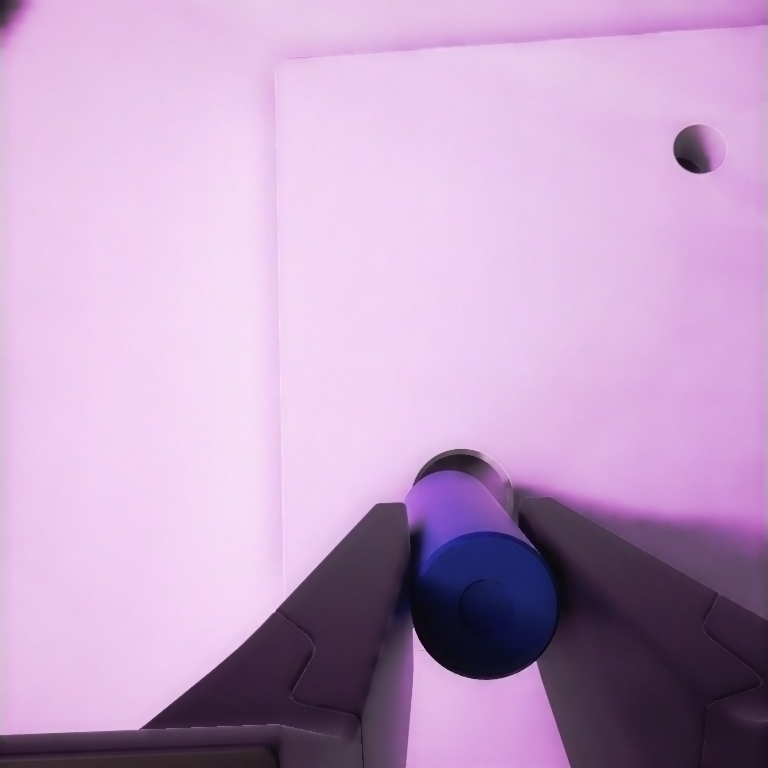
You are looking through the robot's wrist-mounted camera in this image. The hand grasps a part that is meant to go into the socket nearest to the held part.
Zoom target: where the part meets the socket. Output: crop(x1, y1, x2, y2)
crop(330, 400, 580, 650)
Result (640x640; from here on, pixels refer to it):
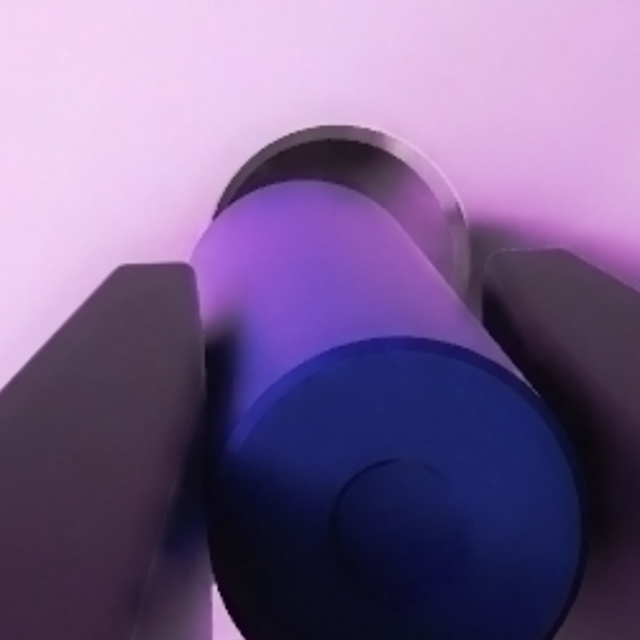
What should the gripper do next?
Swing the part's tail end 4 degrees left and 10 degrees up in the image, pivoting on its leading end. Move the part 2.3 mm right and 2.9 mm up in the image. Then push it straight in.
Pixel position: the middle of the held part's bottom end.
(304, 301)
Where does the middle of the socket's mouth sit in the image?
(338, 255)
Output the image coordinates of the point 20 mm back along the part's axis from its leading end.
(333, 371)
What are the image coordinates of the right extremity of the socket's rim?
(470, 255)
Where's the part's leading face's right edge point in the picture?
(426, 299)
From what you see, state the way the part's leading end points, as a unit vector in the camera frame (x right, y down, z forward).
[0.00, -0.03, 1.00]
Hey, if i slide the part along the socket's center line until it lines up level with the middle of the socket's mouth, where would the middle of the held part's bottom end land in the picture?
(303, 300)
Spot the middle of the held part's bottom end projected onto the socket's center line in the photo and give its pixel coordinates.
(339, 255)
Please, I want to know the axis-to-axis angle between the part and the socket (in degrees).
11
